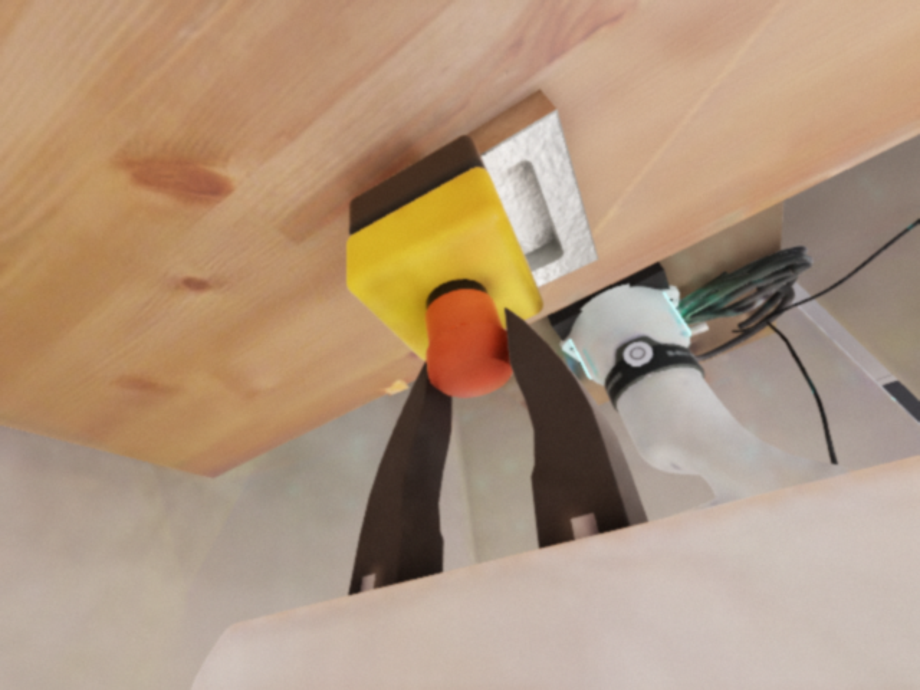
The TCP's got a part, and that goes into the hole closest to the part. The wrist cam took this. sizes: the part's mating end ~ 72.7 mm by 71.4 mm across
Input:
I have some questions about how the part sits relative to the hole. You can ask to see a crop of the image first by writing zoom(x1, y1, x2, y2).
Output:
zoom(170, 0, 690, 520)
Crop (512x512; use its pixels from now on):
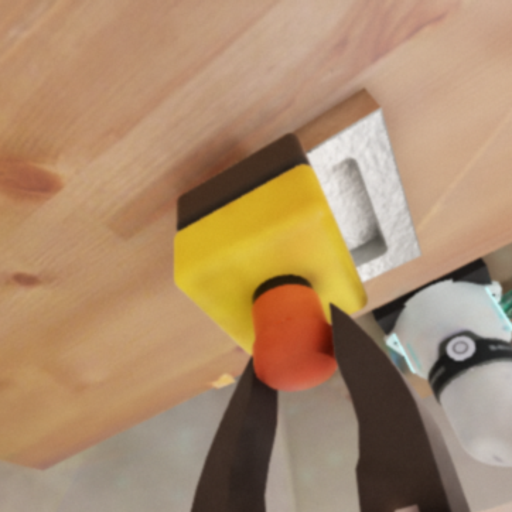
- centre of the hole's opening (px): [317, 238]
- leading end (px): [263, 214]
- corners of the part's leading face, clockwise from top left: [174, 196], [293, 127], [339, 229], [242, 275]
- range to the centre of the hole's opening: 24.9 cm
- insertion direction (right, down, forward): [-0.14, -0.76, 0.64]
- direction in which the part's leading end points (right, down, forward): [-0.16, -0.81, 0.57]
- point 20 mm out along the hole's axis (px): [323, 257]
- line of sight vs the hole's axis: 37°
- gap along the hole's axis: 6.4 mm
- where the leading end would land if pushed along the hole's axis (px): [262, 208]
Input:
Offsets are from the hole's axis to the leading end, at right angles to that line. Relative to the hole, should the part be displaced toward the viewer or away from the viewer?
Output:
Away from the viewer
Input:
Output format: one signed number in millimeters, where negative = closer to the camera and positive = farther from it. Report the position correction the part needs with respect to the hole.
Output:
31.5
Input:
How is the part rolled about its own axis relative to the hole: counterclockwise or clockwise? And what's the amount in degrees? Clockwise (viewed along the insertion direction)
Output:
clockwise, 1°
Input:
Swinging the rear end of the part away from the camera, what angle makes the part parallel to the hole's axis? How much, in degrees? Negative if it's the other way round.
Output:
-5
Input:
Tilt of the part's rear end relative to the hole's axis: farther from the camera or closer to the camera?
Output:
farther
